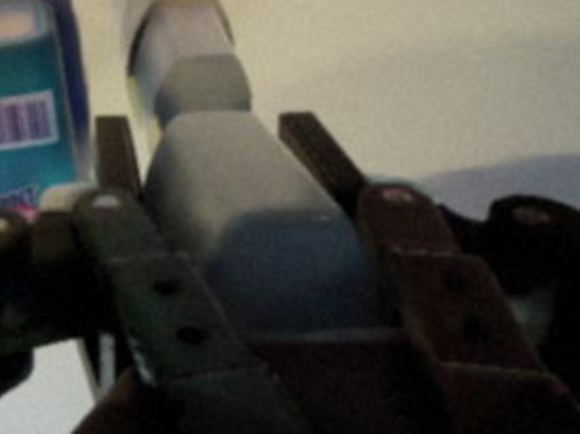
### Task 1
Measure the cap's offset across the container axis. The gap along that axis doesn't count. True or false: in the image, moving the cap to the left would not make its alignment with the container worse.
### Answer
False
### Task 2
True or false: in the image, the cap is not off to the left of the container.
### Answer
False
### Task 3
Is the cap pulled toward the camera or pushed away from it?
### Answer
pulled
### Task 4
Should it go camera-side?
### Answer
No.
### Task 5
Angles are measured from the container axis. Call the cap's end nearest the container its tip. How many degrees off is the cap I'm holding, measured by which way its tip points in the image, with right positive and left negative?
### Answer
-5°
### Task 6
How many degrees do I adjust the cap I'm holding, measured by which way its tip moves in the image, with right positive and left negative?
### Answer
5°
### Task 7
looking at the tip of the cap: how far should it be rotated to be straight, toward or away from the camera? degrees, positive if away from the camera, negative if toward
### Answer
-15°
